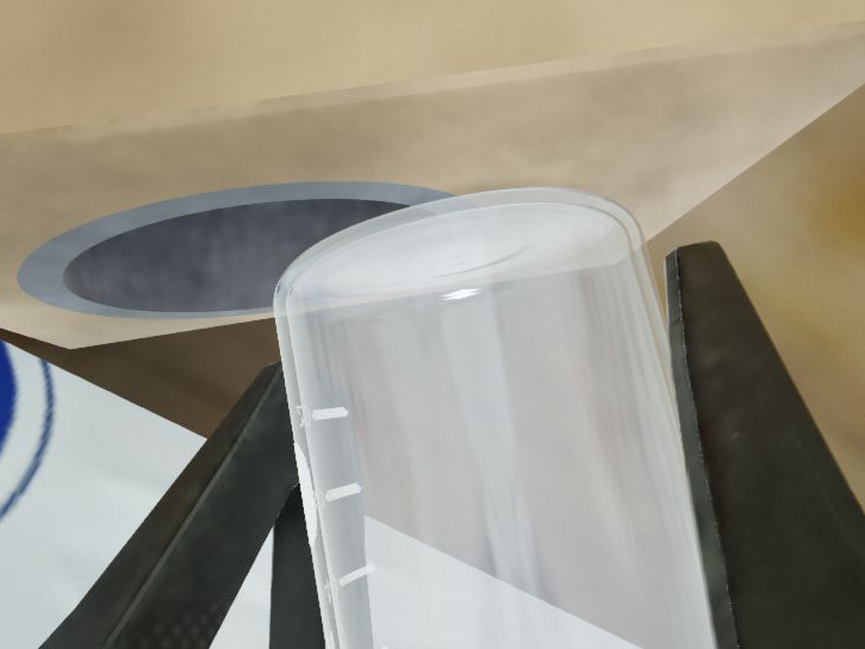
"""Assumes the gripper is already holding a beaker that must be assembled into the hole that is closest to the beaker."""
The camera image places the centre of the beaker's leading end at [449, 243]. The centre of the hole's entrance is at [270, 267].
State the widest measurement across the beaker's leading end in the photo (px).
346
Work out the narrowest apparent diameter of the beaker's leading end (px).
89
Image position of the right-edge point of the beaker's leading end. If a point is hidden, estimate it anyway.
[611, 215]
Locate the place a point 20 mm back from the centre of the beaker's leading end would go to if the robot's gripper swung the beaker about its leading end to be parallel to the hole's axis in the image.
[481, 418]
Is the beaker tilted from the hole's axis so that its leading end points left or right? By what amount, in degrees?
1° left
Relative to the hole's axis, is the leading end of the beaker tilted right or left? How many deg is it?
1° left
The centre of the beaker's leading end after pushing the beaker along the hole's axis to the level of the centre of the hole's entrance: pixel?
[448, 239]
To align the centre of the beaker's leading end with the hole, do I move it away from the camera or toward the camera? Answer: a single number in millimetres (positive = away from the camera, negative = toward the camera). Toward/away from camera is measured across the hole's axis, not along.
-0.2
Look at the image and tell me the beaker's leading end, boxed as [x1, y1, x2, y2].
[280, 176, 620, 289]
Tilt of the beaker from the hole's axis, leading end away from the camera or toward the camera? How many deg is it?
0°
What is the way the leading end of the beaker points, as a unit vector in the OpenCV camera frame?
[-0.18, -0.97, 0.18]
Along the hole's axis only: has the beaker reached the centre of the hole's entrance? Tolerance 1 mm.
Yes
